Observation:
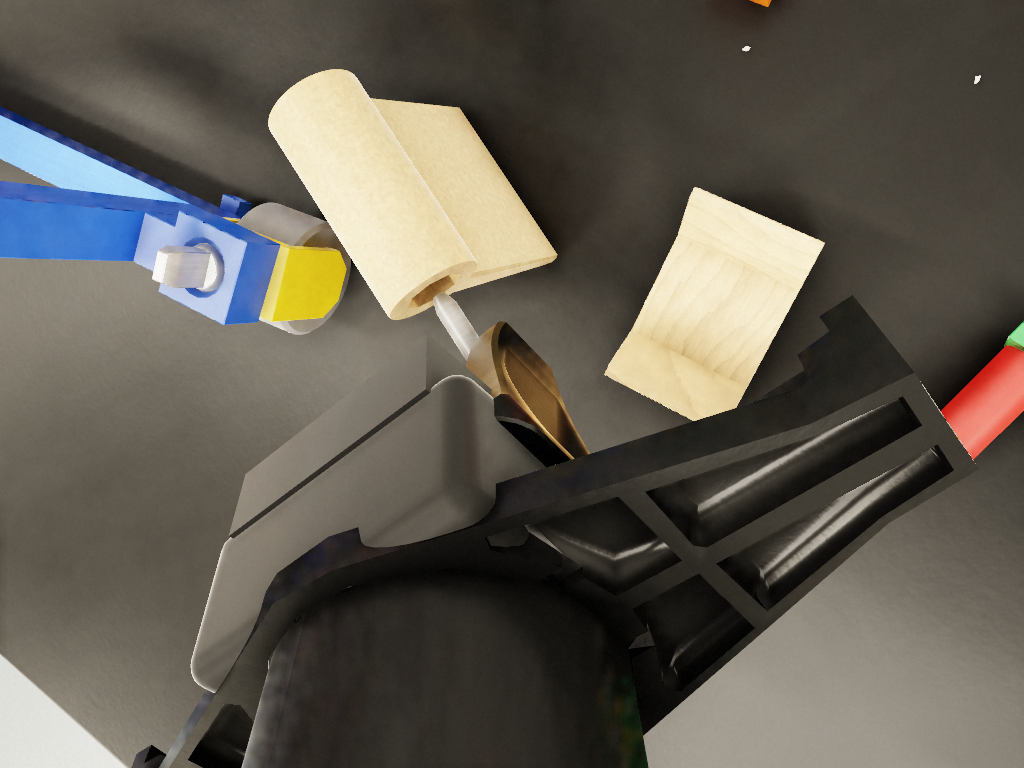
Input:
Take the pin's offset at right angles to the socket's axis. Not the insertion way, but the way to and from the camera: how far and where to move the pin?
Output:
3 mm farther from the camera
